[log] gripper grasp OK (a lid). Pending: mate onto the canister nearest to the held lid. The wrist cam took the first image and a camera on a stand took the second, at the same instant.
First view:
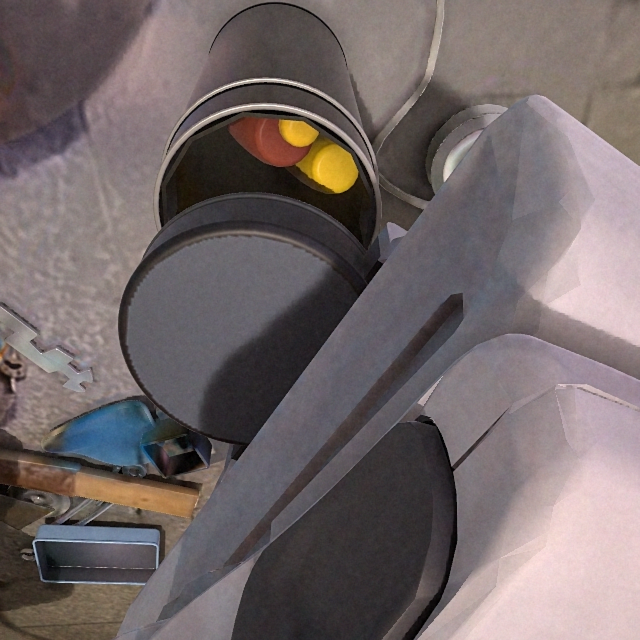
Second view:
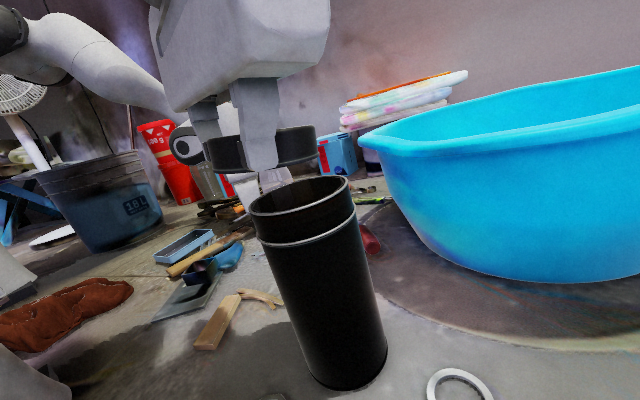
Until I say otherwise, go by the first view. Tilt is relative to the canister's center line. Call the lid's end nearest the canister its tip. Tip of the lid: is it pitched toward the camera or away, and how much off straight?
Away, 6°

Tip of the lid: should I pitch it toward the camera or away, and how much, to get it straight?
Toward, 6°

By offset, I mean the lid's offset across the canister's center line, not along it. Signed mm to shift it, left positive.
-1 mm

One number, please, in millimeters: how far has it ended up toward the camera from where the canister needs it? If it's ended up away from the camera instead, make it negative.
-20 mm

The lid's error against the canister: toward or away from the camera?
Away

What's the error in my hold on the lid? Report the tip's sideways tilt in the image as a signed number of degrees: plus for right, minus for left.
5°
